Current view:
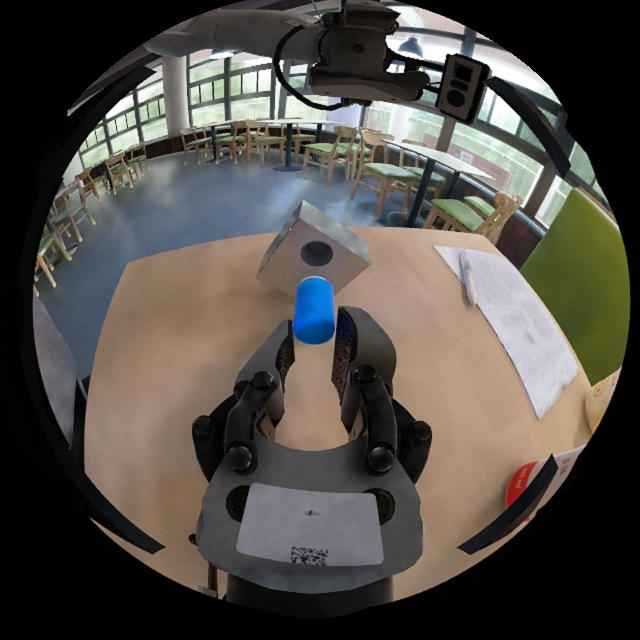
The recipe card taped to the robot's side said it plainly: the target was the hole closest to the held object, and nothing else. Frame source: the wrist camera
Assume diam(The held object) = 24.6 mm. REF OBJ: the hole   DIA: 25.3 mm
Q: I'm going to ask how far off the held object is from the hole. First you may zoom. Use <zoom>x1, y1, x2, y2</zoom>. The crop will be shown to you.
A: <zoom>250, 220, 390, 360</zoom>
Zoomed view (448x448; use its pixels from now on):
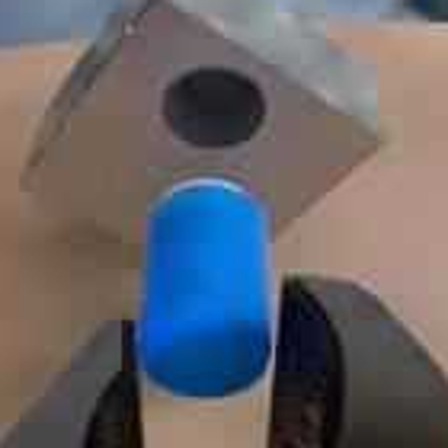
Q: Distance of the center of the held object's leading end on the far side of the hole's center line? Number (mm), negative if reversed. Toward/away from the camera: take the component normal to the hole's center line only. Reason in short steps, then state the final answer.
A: Leading end at (207, 230), hole at (213, 109)
Gap along the axis ≈ 37.9 mm
Pushed straight in, it lands at (214, 120)
Its miss has a component of 11.2 px away from the camera
Scale that way ≈ 3.23 px/mm
Offset = 11.2 / 3.23 = 3.5 mm
So: 3.5
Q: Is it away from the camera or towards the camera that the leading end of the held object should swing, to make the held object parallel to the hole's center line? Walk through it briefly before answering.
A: If it were straight, the held object would be seen about 46° from end-on
It's seen about 42° from end-on
Its back end leans 46 - 42 = 4° towards the camera, so its leading end points away from the camera
So: towards
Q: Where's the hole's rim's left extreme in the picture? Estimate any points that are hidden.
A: (161, 106)
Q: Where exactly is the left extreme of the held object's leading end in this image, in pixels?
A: (148, 227)
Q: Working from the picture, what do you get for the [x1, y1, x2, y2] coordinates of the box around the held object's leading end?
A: [148, 184, 266, 271]
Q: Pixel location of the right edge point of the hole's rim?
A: (266, 112)
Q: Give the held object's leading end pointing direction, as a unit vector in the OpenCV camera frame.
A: [0.00, -0.75, 0.66]
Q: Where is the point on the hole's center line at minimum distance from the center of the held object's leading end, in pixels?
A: (207, 218)
